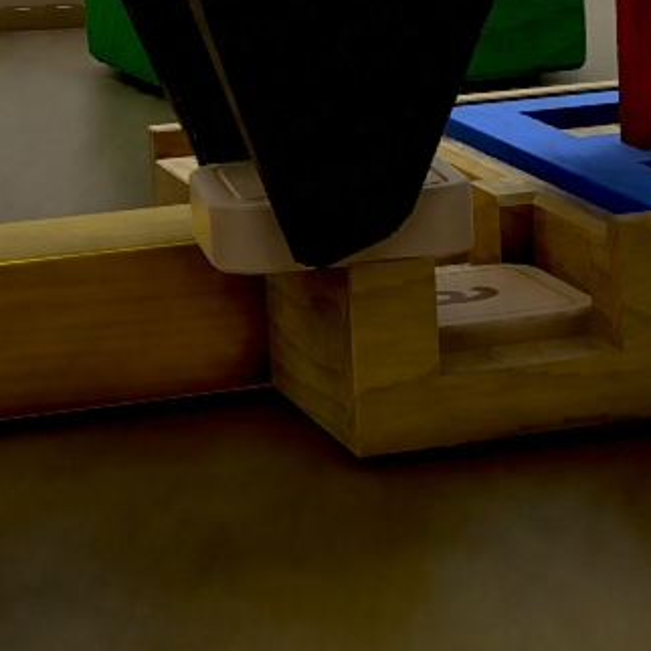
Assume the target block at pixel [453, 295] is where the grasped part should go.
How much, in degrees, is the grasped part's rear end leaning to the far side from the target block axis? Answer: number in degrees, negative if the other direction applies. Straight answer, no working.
1

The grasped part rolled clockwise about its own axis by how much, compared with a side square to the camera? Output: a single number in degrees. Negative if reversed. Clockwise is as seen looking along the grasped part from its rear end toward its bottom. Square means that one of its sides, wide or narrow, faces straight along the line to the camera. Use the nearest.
-8

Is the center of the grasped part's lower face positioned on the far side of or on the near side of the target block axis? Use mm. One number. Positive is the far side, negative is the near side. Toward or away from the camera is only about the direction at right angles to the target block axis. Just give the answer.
-15.1

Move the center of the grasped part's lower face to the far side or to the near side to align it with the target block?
Far side

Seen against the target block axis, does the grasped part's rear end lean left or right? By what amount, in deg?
0°

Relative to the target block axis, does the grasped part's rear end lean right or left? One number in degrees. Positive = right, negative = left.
0

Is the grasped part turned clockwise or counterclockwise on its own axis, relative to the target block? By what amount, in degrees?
8° clockwise

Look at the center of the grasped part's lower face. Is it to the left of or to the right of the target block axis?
Left
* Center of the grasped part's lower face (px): [331, 242]
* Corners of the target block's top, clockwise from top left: [300, 285], [526, 258], [614, 306], [373, 336]
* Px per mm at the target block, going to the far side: 2.0
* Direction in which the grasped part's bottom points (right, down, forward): [0.04, 0.97, 0.23]
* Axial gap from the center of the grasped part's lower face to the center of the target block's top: 10.1 mm
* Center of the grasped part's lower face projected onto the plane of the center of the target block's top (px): [336, 332]
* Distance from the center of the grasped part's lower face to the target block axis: 20.2 mm
